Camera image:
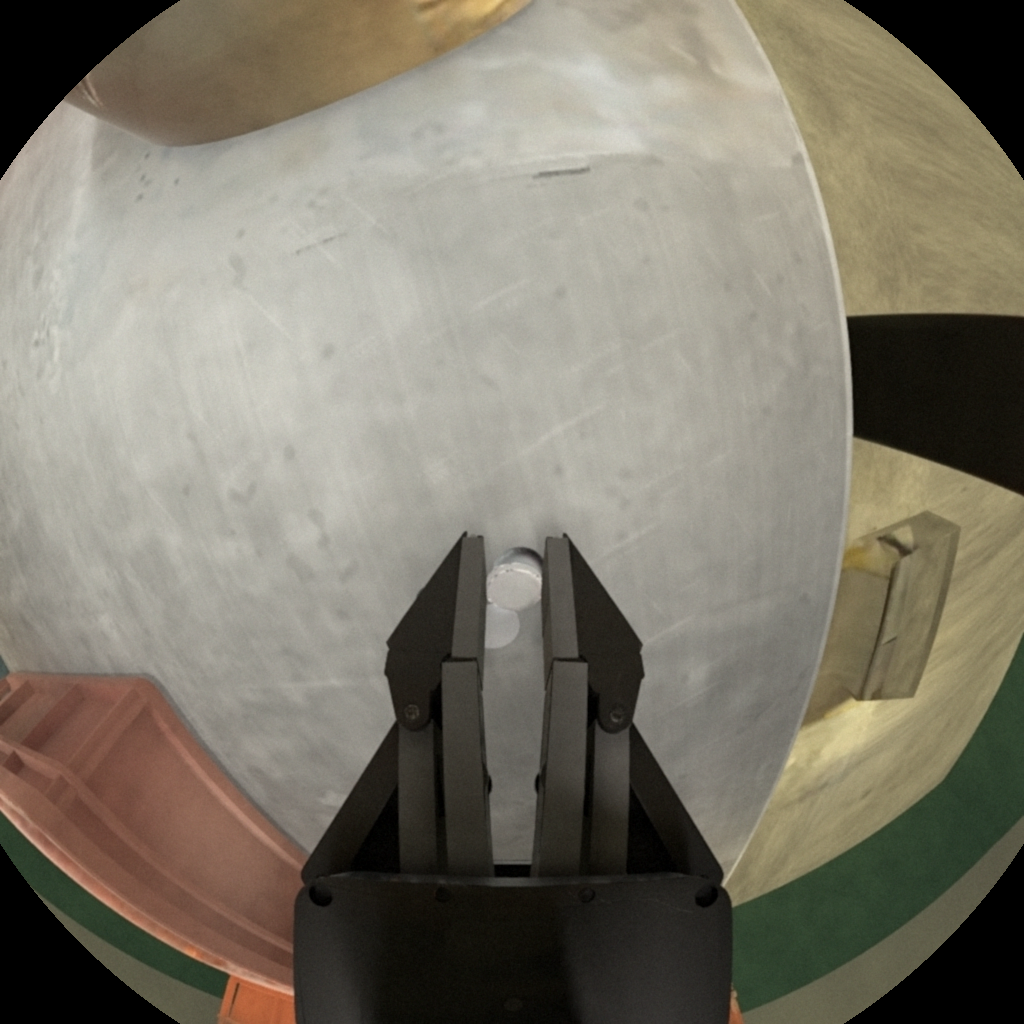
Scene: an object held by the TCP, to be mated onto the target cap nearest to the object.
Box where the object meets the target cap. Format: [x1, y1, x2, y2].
[430, 540, 560, 670]
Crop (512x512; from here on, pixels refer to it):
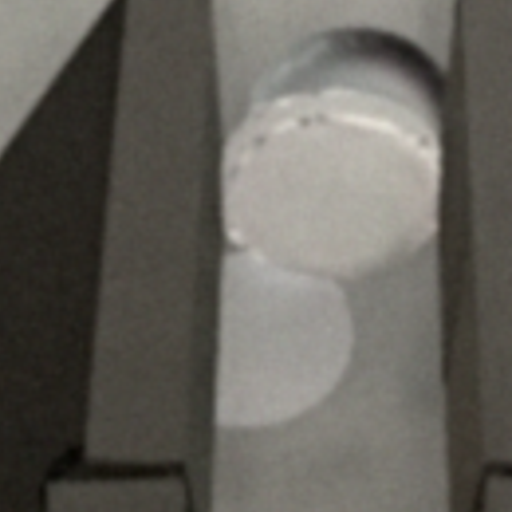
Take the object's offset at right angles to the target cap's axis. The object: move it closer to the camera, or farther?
Farther
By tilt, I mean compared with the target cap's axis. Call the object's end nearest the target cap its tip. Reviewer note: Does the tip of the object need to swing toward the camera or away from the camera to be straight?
The tip needs to swing 12° away from the camera.
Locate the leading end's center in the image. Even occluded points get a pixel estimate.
[331, 180]
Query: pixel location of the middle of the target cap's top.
[354, 136]
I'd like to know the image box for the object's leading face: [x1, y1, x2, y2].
[215, 89, 446, 263]
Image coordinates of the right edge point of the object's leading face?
[446, 168]
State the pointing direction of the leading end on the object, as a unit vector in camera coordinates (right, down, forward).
[-0.04, -0.51, 0.86]
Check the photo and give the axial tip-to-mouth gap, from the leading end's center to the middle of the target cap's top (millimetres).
11 mm
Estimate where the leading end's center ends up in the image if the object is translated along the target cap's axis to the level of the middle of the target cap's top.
[326, 121]
